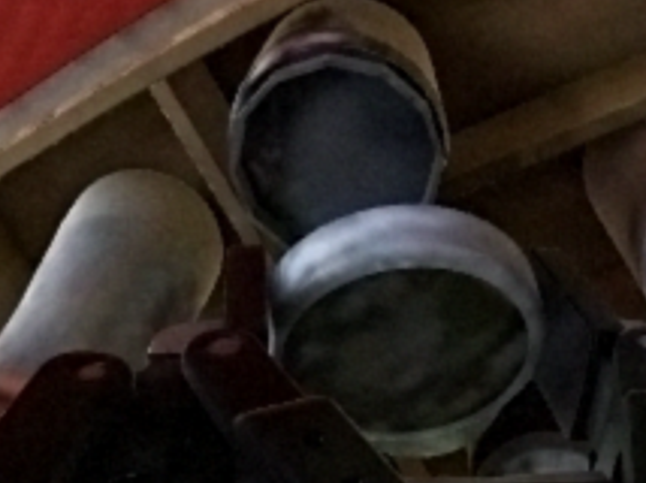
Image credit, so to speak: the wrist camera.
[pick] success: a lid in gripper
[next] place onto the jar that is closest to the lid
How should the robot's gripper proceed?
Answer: Tilt the lid's rear end 6° to the left and 18° nearer to the camera, pivoting on its leading end. Move the lid 14.5 mm to the left and 17.0 mm nearer to the camera. Then push it straight on.
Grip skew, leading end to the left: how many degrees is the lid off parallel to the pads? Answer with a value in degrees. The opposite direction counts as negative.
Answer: -1
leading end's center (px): x=398, y=312
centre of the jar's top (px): x=335, y=165
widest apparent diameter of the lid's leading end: 277 px
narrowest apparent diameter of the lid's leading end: 195 px
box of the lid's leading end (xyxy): [260, 202, 534, 399]
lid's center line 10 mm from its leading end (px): x=404, y=351
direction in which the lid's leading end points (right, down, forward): [0.01, -0.77, 0.64]
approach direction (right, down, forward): [0.13, -0.54, 0.83]
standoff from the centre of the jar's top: 36.8 mm
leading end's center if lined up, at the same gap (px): x=326, y=227
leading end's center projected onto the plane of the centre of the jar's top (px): x=395, y=238
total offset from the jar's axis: 22.4 mm
